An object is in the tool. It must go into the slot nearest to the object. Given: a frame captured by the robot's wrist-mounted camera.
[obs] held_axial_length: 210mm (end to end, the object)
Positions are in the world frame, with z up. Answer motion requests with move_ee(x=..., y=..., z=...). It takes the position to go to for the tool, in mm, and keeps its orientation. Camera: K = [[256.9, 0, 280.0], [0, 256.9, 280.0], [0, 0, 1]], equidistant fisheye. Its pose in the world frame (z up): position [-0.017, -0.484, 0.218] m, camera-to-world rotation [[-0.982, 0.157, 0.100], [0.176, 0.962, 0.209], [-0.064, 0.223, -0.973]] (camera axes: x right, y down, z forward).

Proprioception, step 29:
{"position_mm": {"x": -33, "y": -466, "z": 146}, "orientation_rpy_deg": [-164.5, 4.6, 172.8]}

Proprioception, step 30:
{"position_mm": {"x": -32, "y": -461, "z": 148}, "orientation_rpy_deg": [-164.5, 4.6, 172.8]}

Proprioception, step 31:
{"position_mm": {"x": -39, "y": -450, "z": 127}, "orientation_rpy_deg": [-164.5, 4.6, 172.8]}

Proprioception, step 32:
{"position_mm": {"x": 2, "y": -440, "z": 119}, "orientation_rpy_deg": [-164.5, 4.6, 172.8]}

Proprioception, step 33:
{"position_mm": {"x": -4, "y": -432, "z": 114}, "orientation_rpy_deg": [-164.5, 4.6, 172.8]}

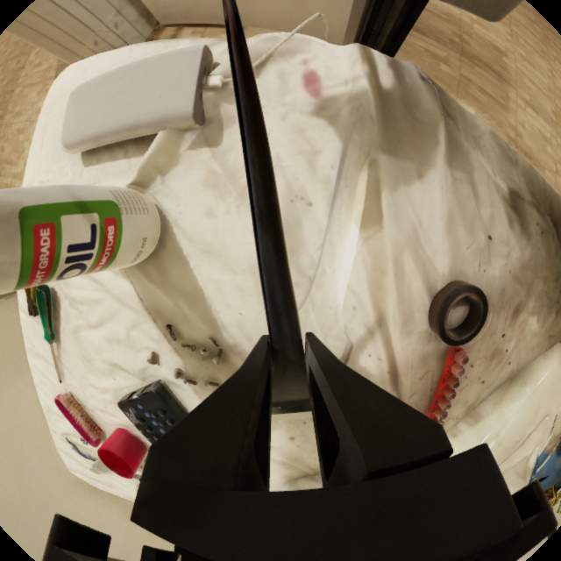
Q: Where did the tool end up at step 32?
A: {"x": 2, "y": -440, "z": 119}
